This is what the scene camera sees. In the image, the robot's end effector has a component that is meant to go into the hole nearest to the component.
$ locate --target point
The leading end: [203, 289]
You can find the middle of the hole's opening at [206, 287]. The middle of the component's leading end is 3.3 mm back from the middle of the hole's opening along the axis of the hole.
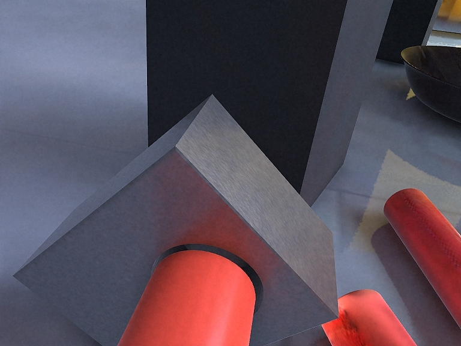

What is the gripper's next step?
Move the component 3 mm away from the camera. Then guide it straight in.
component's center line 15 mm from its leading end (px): [192, 323]
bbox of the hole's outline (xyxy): [151, 243, 263, 326]
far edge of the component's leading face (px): [193, 321]
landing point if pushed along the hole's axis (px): [205, 282]
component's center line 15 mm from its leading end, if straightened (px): [192, 324]
